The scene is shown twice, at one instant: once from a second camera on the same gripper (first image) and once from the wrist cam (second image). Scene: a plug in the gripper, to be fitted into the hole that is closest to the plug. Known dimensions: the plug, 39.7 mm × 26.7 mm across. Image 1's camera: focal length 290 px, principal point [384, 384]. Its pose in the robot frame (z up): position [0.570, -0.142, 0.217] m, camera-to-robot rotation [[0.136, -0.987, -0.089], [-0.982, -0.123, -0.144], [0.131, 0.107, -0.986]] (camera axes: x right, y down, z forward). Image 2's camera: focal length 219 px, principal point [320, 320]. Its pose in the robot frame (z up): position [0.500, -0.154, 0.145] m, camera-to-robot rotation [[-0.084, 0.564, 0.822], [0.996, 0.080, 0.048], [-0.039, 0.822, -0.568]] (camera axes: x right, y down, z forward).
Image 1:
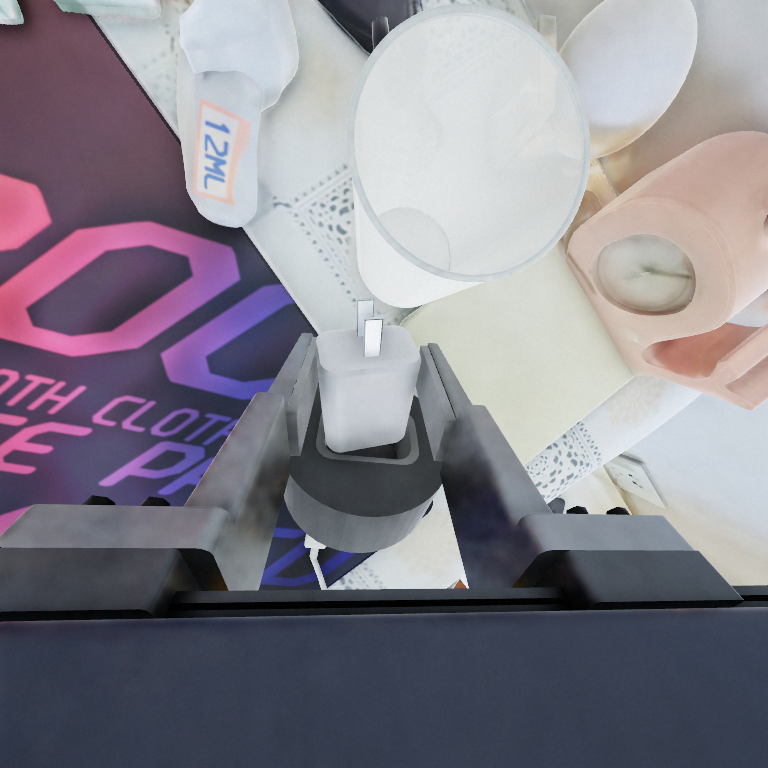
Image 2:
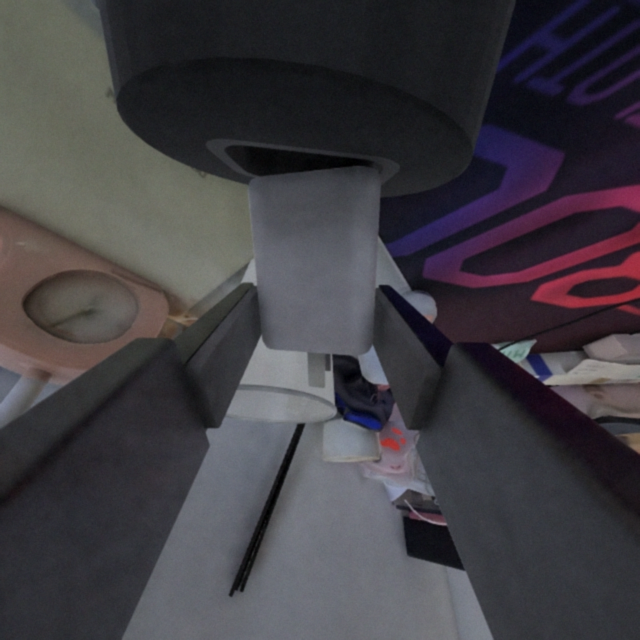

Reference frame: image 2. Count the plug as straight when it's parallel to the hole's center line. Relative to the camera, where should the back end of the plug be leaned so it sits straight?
Away from the camera
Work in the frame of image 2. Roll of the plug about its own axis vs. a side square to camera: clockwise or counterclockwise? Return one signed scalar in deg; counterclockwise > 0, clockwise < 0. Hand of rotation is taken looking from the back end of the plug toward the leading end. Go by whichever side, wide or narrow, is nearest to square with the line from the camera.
+13
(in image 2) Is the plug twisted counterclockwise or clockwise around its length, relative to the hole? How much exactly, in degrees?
counterclockwise, 13°
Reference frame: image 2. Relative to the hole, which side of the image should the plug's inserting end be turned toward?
Right
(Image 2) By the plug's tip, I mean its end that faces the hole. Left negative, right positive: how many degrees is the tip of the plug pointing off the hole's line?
-6°
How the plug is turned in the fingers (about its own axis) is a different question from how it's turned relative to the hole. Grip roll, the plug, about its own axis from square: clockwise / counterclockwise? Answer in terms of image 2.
counterclockwise
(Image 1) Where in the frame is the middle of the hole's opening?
[369, 431]
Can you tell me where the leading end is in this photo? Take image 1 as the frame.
[363, 428]
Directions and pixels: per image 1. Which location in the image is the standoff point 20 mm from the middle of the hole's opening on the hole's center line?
[375, 405]
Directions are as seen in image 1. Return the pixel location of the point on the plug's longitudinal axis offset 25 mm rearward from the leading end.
[365, 395]
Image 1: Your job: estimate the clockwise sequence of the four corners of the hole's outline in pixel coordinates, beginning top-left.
[329, 406], [407, 414], [412, 460], [322, 453]
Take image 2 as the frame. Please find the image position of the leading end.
[316, 182]
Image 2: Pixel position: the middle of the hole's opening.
[306, 170]
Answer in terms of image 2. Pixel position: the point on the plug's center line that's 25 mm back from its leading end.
[318, 263]
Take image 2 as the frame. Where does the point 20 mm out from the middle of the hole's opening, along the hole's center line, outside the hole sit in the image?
[302, 237]
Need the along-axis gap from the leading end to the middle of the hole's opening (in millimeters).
3.1 mm
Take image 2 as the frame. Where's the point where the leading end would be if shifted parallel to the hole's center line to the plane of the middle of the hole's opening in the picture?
[317, 171]
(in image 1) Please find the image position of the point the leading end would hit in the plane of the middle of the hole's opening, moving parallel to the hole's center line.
[362, 432]
